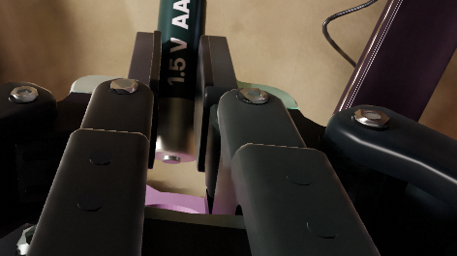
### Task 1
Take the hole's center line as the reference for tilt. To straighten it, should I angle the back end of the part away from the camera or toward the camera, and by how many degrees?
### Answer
Toward the camera, 23 degrees
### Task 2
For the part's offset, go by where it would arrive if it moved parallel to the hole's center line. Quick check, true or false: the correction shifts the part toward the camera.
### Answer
False
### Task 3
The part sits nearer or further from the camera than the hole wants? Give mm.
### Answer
Nearer, 5 mm.
